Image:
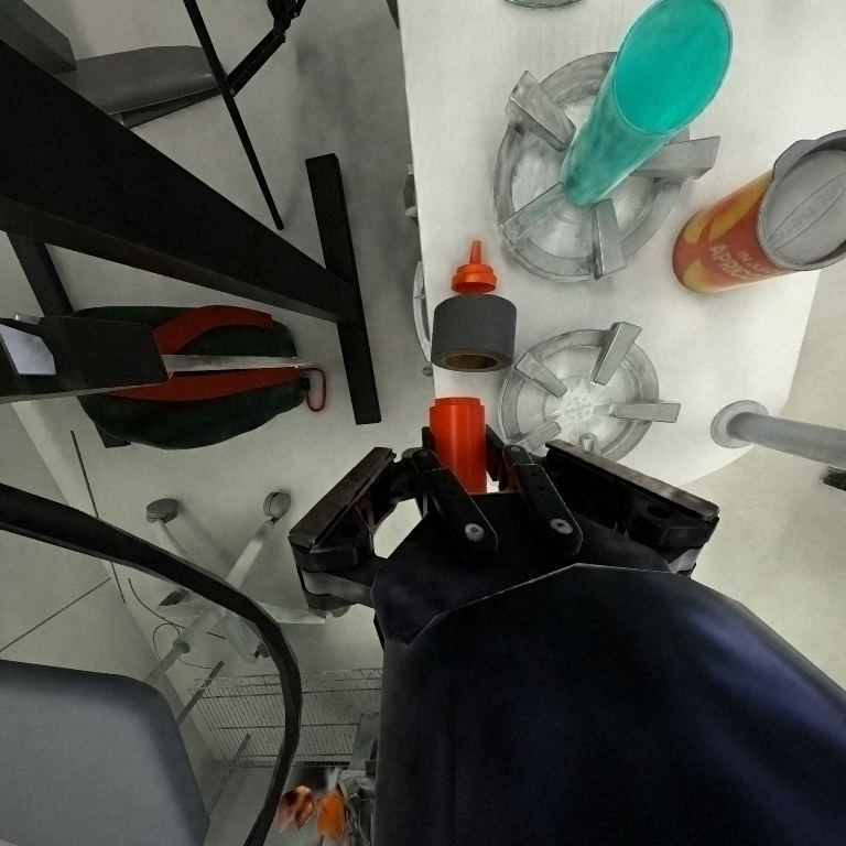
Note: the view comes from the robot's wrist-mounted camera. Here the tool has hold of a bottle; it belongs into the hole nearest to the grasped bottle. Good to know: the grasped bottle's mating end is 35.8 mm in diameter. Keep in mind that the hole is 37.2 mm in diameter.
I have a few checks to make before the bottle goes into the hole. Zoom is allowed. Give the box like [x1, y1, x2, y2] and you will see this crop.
[330, 280, 560, 510]
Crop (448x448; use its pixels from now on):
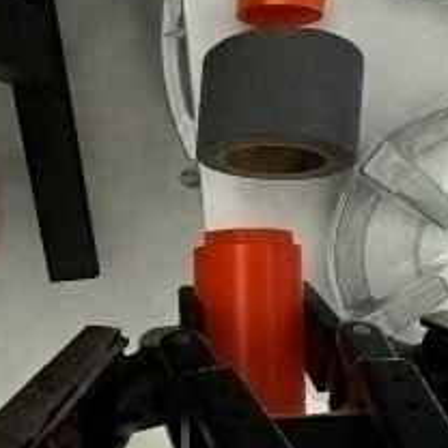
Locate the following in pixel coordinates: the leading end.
(246, 233)
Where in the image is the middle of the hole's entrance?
(274, 161)
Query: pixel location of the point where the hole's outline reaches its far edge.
(272, 174)
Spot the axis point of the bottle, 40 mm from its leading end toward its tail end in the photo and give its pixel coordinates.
(247, 354)
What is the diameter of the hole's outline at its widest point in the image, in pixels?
103 px
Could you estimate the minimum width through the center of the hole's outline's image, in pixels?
29 px
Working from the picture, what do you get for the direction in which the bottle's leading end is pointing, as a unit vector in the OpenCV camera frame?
[0.00, -1.00, 0.02]
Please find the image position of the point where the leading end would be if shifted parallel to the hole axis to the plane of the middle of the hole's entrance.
(253, 145)
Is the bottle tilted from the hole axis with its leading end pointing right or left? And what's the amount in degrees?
Left, 4°
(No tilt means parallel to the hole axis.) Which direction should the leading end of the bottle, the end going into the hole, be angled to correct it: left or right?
right
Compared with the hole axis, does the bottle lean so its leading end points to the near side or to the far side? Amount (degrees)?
Near side, 1°
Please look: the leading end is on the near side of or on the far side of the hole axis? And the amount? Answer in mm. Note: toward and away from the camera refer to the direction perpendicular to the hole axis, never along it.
Can't tell exactly from this view: somewhere between 28.0 mm to the near side and 16.0 mm to the near side. I'd look again from closer, or from another side.
